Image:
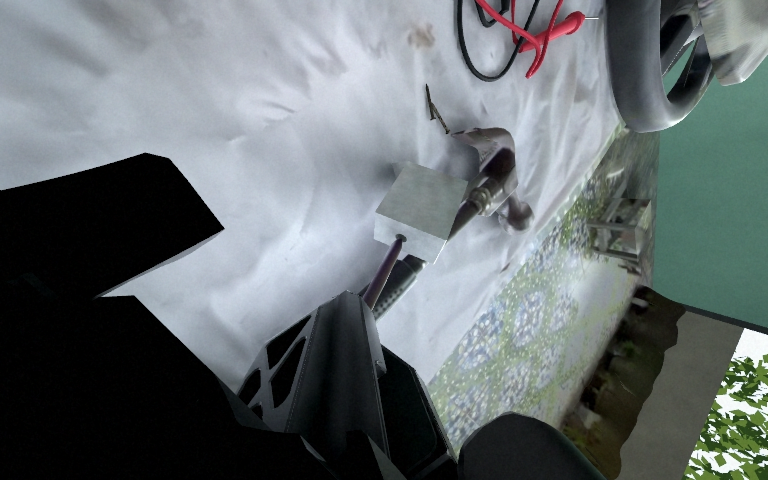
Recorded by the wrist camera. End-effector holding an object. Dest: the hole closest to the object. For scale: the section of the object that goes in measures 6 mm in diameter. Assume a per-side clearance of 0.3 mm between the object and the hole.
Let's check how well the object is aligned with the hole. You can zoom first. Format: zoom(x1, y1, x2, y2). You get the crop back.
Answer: zoom(340, 210, 440, 310)
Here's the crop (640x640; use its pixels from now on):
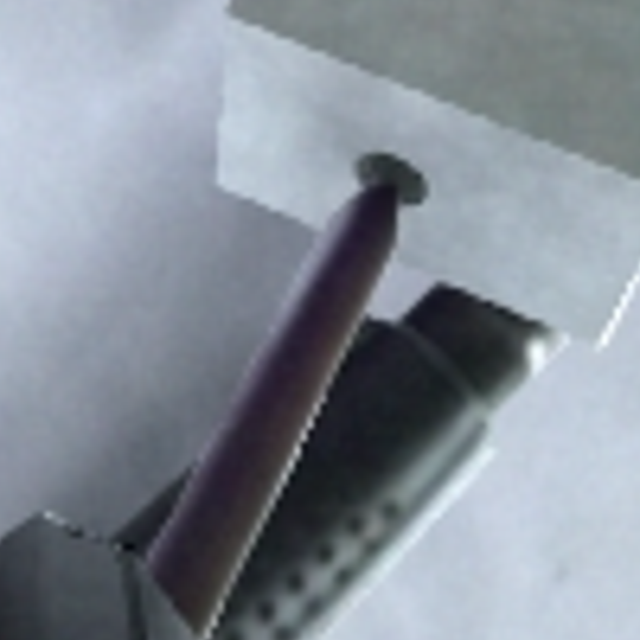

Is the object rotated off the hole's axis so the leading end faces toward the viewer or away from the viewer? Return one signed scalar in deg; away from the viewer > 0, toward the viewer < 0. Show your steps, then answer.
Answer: Leading end at [384, 190]
30 mm back along its center line: [236, 479]
If it were straight, that would be at [227, 493]
The difference has a component of 14.9 px toward the viewer
At about 5.25 px/mm, that's 14.9 / 5.25 = 2.8 mm
Its back end leans asin(2.8 / 30) = 5° that way, so its leading end points away from the viewer
=> 5
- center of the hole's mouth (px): [390, 179]
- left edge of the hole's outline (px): [354, 161]
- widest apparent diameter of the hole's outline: 79 px
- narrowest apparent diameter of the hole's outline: 46 px
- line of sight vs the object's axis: 50°
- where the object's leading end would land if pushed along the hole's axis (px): [389, 180]
